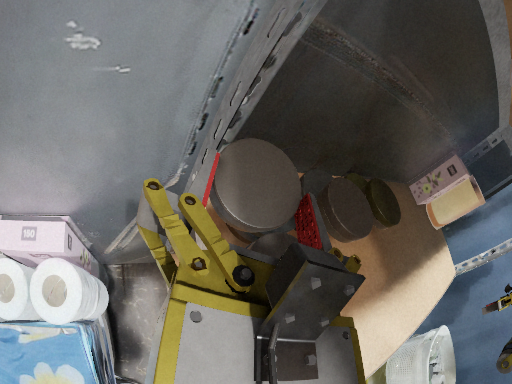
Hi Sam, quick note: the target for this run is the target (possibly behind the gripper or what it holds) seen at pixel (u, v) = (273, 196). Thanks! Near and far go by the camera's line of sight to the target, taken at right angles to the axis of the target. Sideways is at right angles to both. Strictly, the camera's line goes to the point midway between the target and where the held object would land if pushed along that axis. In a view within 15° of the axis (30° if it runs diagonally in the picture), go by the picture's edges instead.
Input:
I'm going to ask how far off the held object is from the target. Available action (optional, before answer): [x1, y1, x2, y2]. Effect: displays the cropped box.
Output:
[90, 70, 340, 320]
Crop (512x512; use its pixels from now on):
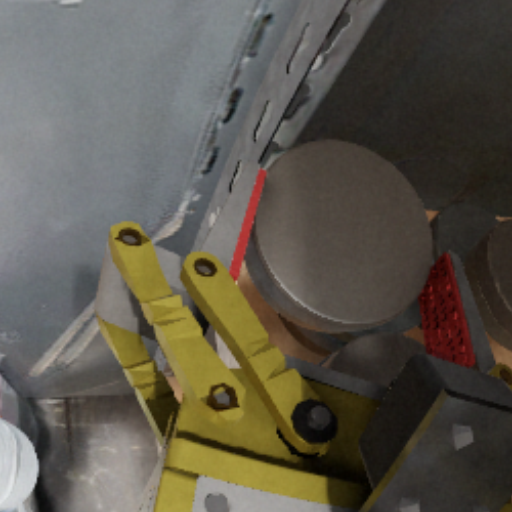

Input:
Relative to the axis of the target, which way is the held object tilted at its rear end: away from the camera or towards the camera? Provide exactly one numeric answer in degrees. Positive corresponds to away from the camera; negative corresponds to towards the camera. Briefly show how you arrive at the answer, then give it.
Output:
If it were straight, the held object would be seen about 40° from end-on
It's seen about 29° from end-on
Its rear end leans 40 - 29 = 11° towards the camera, so its leading end points away from the camera
Final answer: -11

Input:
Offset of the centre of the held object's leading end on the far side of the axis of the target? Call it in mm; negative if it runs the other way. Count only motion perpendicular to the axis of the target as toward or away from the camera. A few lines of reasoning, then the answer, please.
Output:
Leading end at (326, 246), target at (376, 258)
Gap along the axis ≈ 15.4 mm
Pushed straight on, it lands at (312, 262)
Its miss has a component of 48.2 px towards the camera
Scale that way ≈ 1.59 px/mm
Offset = 48.2 / 1.59 = 30.3 mm
Final answer: -30.3

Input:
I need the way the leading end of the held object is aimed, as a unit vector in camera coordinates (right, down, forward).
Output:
[-0.41, 0.30, 0.86]

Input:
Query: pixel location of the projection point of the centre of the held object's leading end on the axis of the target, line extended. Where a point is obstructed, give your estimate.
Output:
(392, 243)
